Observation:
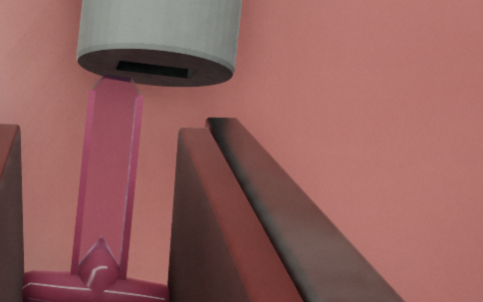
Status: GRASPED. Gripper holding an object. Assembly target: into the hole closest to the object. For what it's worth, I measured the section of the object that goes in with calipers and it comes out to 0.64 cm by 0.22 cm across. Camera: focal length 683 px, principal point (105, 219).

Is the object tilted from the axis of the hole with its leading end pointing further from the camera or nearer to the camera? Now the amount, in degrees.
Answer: further, 2°
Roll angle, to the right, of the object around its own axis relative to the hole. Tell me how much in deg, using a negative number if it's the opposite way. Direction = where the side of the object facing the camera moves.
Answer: -2
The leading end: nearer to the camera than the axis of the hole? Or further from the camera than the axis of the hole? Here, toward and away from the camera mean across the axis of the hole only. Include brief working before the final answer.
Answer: Leading end at (117, 78), hole at (154, 69)
Gap along the axis ≈ 3.2 mm
Pushed straight in, it lands at (120, 51)
Its miss has a component of 14.9 px nearer to the camera
Scale that way ≈ 1.94 px/mm
Offset = 14.9 / 1.94 = 7.7 mm
Answer: nearer
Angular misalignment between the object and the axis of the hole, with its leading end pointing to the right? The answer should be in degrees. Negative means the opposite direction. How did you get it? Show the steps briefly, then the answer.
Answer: Leading end at (117, 78)
20 mm back along its center line: (100, 248)
If it were straight, that would be at (99, 248)
The difference has a component of 1.5 px to the right
At about 8.59 px/mm, that's 1.5 / 8.59 = 0.2 mm
Its tail end leans asin(0.2 / 20) = 1° that way, so its leading end points to the left
Answer: -1
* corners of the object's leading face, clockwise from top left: (93, 73), (142, 78), (140, 82), (93, 77)
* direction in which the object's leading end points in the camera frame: [0.10, -0.99, 0.04]
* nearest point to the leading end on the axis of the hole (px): (151, 94)
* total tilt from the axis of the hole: 2°
